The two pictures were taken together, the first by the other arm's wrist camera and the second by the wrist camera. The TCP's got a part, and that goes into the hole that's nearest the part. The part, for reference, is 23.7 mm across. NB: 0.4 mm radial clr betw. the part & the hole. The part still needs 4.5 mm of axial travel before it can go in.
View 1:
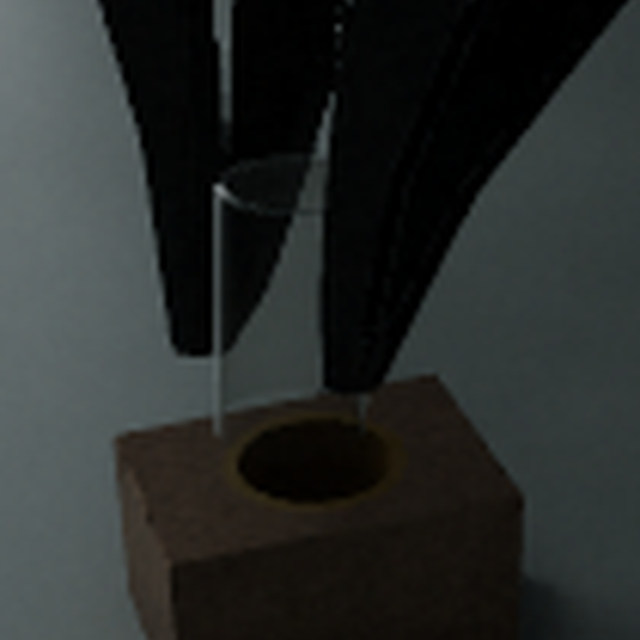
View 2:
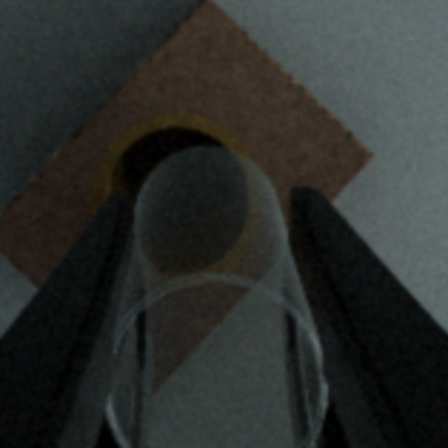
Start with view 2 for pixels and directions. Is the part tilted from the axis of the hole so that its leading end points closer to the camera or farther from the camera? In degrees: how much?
closer, 4 degrees
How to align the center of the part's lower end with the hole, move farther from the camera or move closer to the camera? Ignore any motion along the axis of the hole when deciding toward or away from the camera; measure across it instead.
closer
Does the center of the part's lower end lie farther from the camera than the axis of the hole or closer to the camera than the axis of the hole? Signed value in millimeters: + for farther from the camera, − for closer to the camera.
1
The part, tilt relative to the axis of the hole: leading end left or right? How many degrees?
0 degrees
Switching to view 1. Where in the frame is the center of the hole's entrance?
(315, 460)
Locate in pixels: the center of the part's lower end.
(291, 424)
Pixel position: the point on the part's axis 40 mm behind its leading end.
(293, 185)
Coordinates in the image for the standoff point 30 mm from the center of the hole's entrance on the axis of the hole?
(309, 289)
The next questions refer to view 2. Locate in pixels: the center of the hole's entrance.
(177, 200)
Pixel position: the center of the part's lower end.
(207, 218)
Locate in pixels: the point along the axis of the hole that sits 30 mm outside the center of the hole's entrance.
(171, 280)
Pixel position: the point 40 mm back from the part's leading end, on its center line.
(214, 385)
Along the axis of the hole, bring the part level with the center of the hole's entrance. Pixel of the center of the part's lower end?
(206, 208)
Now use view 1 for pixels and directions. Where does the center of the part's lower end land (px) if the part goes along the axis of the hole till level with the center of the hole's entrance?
(292, 448)
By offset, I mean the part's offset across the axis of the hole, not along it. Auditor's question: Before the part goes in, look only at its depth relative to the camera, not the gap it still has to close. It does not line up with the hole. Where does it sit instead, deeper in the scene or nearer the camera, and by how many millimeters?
Deeper in the scene, 4 mm
